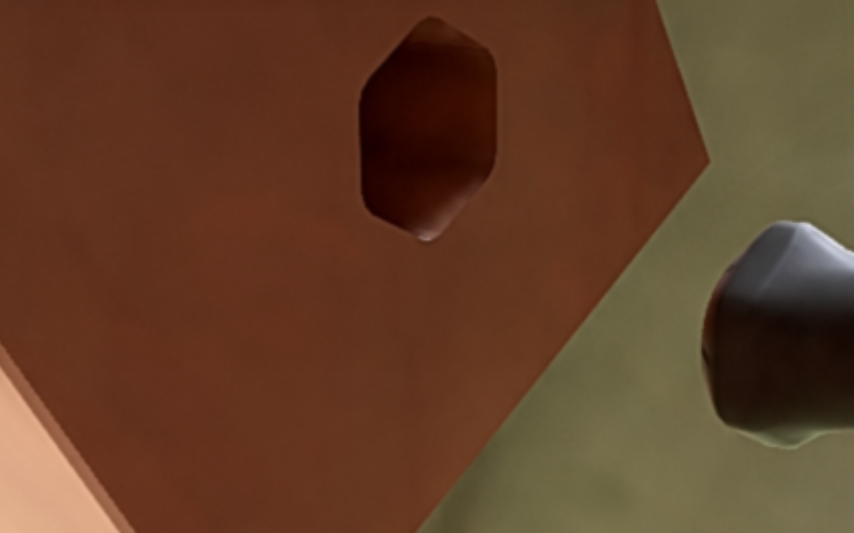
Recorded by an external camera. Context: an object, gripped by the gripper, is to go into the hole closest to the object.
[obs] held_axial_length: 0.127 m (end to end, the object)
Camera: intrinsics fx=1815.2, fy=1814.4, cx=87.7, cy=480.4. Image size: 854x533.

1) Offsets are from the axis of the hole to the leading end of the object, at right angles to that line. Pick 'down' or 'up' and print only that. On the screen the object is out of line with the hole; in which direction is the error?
down

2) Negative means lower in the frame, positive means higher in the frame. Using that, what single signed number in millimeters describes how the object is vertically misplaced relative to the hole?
-11.3 mm

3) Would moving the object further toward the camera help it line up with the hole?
Yes

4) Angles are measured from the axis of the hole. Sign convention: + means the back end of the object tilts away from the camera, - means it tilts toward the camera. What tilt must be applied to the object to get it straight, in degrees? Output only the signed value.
-2

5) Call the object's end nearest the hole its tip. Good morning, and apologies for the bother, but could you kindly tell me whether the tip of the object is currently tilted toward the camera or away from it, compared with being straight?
Toward

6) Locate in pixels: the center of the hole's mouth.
(430, 130)

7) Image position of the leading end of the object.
(739, 330)

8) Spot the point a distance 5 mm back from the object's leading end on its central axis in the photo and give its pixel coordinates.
(800, 338)

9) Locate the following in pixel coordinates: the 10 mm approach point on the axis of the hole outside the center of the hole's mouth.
(524, 143)

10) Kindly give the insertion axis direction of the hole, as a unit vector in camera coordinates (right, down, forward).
[-0.62, -0.25, 0.74]

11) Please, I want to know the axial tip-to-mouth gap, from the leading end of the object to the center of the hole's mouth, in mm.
28.8

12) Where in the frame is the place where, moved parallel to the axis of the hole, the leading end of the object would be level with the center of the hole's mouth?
(449, 268)
